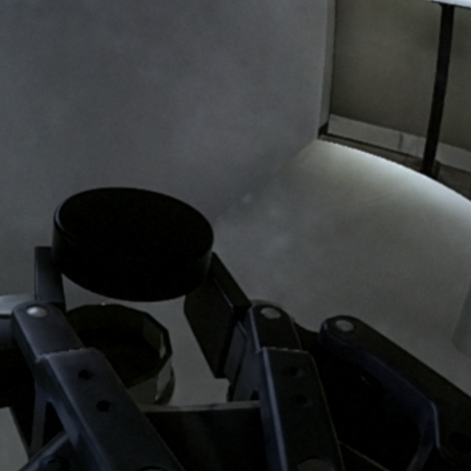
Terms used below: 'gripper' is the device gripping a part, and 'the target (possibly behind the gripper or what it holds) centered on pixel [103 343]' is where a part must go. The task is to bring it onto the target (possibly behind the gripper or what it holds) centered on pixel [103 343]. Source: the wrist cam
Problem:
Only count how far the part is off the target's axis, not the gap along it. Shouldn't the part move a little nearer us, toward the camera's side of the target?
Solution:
Yes

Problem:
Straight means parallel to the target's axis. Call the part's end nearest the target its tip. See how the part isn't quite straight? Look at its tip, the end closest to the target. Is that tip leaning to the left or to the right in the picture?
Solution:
Left

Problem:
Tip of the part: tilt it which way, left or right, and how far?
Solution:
6.4° to the right

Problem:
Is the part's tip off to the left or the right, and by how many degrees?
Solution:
The left, 6.4°

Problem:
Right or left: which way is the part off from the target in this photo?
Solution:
It's off to the right.

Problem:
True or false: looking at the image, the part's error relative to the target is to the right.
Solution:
True

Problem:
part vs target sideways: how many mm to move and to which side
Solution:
6.9 mm, left
